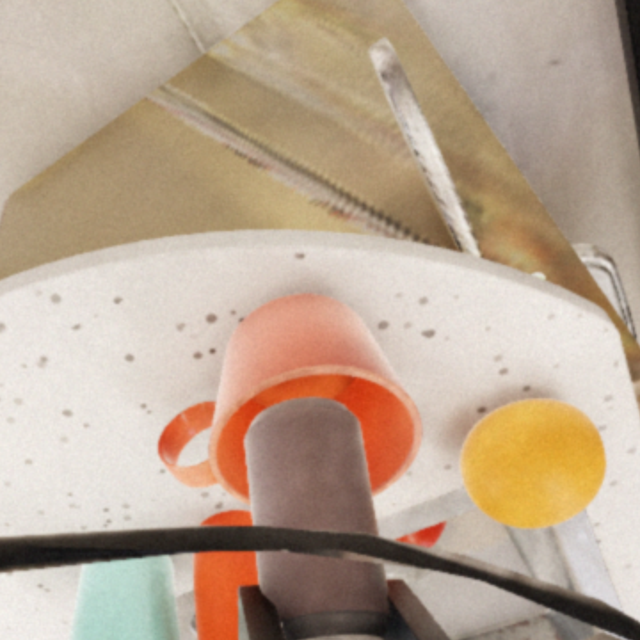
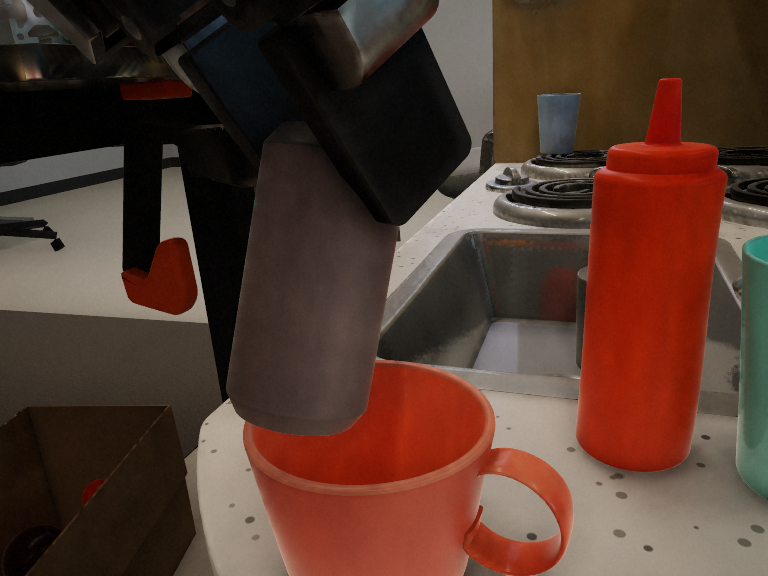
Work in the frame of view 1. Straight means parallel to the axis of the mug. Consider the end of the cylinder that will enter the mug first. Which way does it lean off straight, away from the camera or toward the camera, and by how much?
Toward the camera, 19°
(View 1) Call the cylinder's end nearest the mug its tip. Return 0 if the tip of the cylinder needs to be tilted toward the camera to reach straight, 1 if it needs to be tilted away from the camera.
1
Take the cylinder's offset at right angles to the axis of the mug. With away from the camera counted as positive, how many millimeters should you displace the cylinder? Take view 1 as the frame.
24 mm
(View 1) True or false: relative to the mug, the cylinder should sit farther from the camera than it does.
True
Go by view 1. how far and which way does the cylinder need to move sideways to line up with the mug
2 mm right
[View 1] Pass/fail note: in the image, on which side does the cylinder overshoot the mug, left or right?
Left
